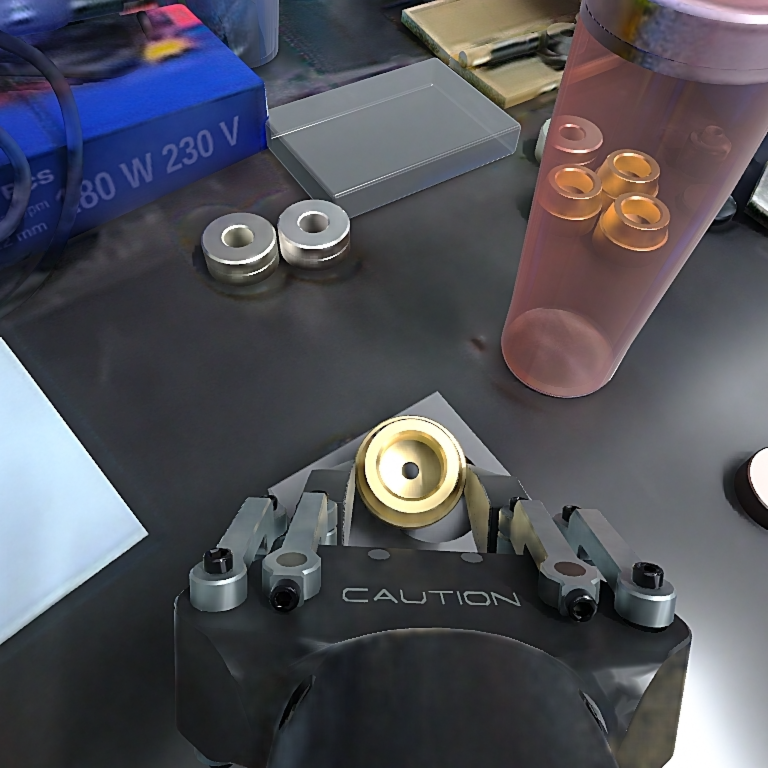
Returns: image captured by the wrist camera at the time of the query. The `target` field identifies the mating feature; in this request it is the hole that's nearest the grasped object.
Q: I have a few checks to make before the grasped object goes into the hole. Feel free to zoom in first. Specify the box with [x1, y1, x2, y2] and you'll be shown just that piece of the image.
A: [250, 330, 520, 600]
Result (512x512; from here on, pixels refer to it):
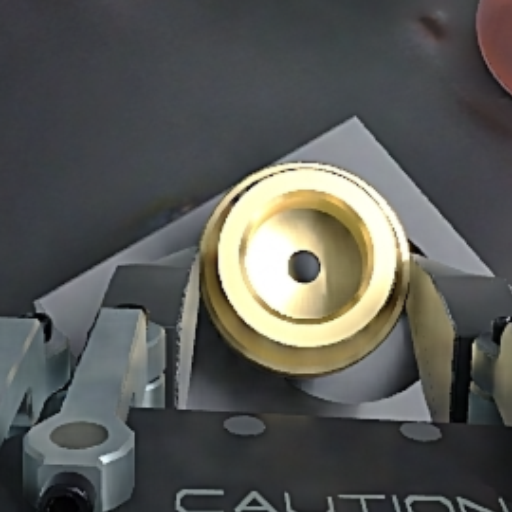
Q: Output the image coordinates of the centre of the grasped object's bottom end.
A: [300, 276]
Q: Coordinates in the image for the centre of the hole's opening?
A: [348, 305]
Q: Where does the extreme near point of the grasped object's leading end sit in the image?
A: [278, 377]
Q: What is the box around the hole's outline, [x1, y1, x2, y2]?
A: [247, 217, 448, 402]
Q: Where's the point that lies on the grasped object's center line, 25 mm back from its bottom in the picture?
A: [306, 257]
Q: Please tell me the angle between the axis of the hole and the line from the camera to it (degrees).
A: 25.1 deg
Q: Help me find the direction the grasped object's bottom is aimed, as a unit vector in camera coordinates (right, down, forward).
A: [0.00, 0.27, 0.96]
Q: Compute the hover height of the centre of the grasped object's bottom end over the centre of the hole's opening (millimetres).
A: 9.2 mm
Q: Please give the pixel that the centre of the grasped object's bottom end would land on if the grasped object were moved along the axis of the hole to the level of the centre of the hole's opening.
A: [297, 295]
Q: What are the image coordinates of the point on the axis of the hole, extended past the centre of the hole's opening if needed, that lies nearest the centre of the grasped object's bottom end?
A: [352, 286]
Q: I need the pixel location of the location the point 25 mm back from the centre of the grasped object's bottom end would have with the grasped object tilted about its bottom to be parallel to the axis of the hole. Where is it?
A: [310, 216]
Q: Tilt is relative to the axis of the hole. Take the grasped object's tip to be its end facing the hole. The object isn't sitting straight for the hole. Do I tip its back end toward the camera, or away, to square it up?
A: Away
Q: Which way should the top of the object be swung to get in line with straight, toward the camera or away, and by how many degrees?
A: Away from the camera, 18.2°
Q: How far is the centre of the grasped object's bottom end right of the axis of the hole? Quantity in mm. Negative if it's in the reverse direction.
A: -10.5
